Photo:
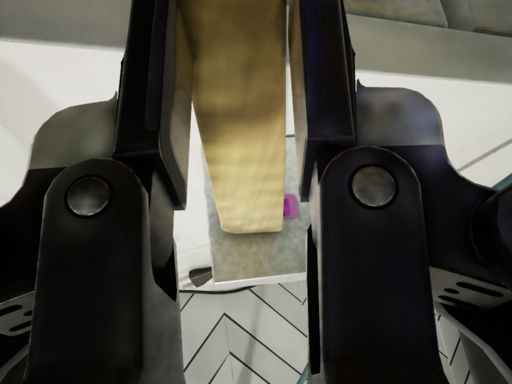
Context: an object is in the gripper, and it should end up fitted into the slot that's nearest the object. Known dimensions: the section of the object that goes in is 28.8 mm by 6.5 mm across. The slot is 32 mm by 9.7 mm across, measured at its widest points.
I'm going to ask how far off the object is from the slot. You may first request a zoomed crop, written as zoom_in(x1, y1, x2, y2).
zoom_in(170, 180, 330, 340)
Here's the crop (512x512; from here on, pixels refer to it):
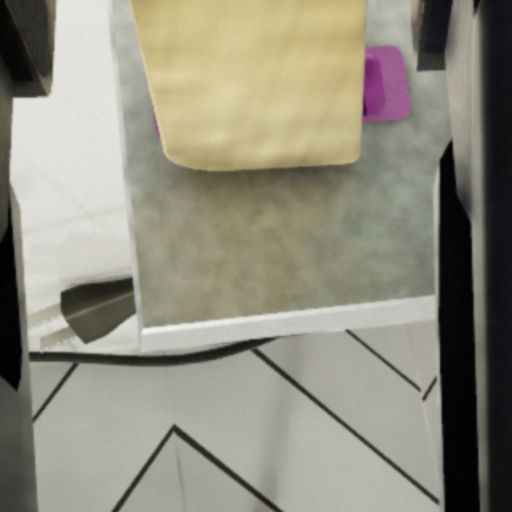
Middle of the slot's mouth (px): (281,92)
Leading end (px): (260,150)
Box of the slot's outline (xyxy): [174, 53, 387, 133]
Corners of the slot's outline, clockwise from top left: (174,72), (378,53), (387,113), (180,133)
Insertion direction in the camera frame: [-0.09, 0.32, 0.94]
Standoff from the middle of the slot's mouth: 1 mm
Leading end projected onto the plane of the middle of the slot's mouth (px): (260,152)
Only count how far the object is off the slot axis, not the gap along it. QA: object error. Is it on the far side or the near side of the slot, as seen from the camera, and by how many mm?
Near side, 10 mm
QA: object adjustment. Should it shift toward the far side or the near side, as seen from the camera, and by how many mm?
Far side, 10 mm
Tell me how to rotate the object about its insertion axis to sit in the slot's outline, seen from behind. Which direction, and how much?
Counterclockwise, 5 degrees
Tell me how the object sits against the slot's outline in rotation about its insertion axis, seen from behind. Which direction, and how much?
Clockwise, 5 degrees
